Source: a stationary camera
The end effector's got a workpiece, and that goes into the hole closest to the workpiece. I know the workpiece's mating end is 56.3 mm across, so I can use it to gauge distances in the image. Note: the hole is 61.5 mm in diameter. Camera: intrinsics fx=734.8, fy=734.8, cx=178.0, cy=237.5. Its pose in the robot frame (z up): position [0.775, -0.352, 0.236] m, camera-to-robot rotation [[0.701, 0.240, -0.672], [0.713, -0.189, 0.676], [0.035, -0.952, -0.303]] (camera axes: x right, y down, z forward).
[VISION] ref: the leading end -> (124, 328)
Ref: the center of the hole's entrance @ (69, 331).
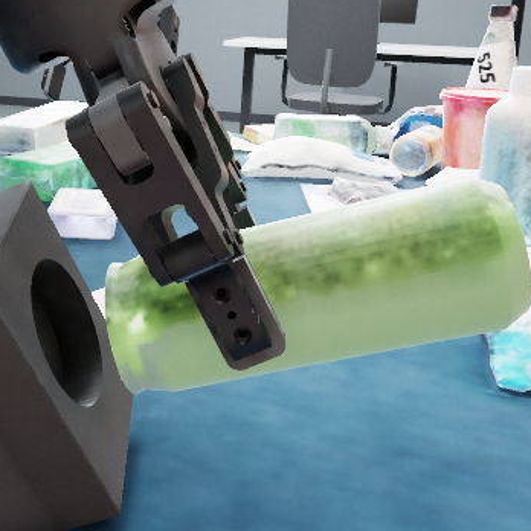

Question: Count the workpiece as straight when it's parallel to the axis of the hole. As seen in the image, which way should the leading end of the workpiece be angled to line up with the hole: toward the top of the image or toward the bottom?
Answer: bottom

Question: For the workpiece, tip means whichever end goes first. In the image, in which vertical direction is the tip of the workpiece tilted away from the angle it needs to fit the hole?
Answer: Up

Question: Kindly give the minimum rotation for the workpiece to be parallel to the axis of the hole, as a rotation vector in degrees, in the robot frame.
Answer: [4, -5, 1]

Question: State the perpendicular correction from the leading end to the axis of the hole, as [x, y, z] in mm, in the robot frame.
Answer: [-1.8, -1.7, 5.7]

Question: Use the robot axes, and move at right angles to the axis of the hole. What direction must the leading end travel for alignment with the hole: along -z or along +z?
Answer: +z

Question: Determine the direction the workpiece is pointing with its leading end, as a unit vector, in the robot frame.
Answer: [-0.74, -0.61, -0.29]
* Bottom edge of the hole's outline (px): (92, 405)
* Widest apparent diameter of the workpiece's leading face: 133 px
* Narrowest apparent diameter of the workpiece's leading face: 36 px
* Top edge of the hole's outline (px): (46, 258)
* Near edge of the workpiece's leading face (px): (105, 335)
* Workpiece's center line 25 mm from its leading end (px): (185, 315)
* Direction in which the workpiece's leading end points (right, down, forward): [-0.96, 0.22, 0.17]
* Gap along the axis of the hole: 22 mm
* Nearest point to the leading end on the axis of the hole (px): (118, 314)
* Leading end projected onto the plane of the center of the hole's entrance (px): (75, 344)
